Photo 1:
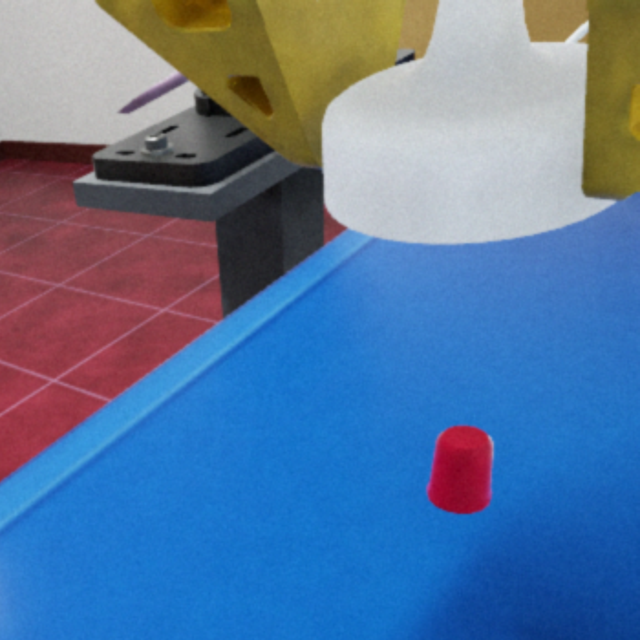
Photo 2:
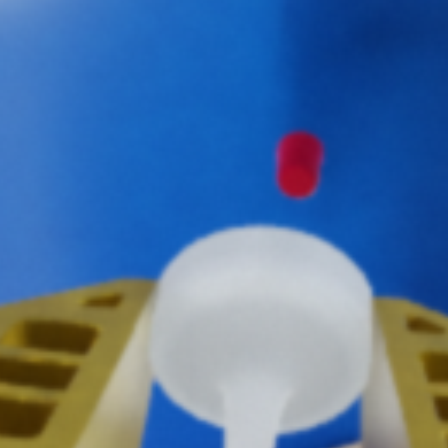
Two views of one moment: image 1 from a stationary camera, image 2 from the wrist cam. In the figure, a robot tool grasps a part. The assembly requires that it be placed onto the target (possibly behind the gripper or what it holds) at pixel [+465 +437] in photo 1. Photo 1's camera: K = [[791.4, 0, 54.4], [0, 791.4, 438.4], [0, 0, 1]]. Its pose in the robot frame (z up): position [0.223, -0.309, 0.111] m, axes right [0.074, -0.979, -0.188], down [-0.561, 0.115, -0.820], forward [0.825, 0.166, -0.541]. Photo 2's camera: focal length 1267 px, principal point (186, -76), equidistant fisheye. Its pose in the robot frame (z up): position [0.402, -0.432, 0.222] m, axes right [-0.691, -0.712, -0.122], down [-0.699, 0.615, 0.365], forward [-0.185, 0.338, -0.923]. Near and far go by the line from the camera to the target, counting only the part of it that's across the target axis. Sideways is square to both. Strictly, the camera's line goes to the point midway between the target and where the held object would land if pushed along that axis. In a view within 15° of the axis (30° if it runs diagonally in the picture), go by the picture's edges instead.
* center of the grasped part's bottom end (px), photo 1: (467, 184)
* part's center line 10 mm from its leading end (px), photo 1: (473, 97)
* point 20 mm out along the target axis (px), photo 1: (479, 306)
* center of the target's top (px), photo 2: (297, 183)
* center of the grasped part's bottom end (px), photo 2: (265, 309)
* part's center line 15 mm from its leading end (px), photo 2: (256, 382)
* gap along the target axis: 35.1 mm
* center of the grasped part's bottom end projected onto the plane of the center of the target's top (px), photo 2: (279, 180)
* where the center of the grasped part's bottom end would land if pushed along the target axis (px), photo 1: (444, 428)

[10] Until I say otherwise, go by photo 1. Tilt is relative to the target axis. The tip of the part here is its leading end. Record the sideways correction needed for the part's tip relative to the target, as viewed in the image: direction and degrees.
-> Left, 2°

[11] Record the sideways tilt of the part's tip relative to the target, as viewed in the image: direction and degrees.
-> Right, 2°

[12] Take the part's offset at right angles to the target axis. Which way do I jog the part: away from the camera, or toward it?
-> toward

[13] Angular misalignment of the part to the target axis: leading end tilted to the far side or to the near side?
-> far side

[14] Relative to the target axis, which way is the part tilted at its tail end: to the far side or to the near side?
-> near side

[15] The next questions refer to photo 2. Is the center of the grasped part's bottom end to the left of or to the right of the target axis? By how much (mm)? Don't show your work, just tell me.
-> 3.1 mm left

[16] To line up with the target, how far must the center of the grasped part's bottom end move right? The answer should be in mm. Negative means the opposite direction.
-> 3.1
